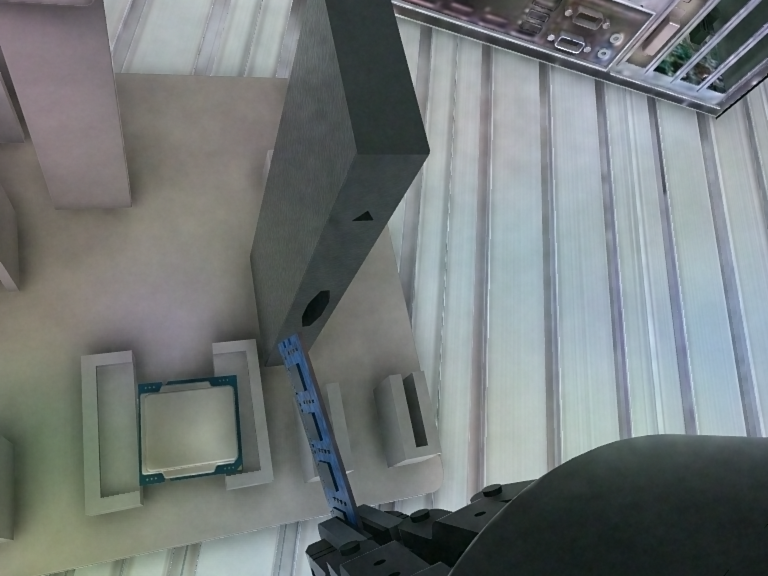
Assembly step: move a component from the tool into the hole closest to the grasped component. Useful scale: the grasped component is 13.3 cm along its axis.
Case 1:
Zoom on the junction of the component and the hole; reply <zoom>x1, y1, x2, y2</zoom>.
<zoom>60, 126, 510, 576</zoom>
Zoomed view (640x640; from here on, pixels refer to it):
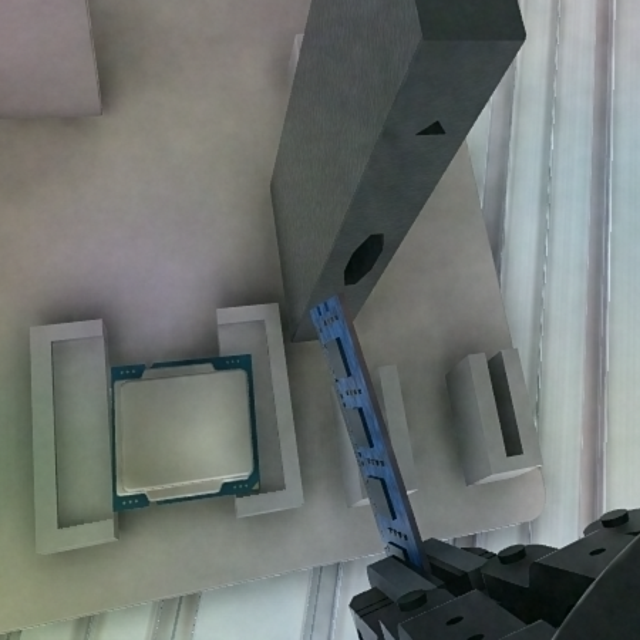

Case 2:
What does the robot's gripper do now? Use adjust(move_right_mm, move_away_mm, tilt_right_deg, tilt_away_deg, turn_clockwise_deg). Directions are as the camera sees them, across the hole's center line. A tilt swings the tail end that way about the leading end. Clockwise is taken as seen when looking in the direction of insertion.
adjust(9.5, 14.2, -8, -14, 0)

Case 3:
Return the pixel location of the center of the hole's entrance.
(362, 261)

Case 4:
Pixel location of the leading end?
(325, 302)

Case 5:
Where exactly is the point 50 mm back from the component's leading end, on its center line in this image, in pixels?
(397, 531)

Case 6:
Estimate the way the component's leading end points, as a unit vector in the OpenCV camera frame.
[-0.31, -0.95, 0.08]

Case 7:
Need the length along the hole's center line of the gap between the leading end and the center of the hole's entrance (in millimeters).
12.6 mm

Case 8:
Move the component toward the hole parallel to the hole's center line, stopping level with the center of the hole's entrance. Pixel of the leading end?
(317, 247)

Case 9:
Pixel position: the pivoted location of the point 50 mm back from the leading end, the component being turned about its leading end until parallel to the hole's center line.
(362, 547)

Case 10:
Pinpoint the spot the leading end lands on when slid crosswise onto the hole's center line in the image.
(371, 312)

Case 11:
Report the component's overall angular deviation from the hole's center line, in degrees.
16°
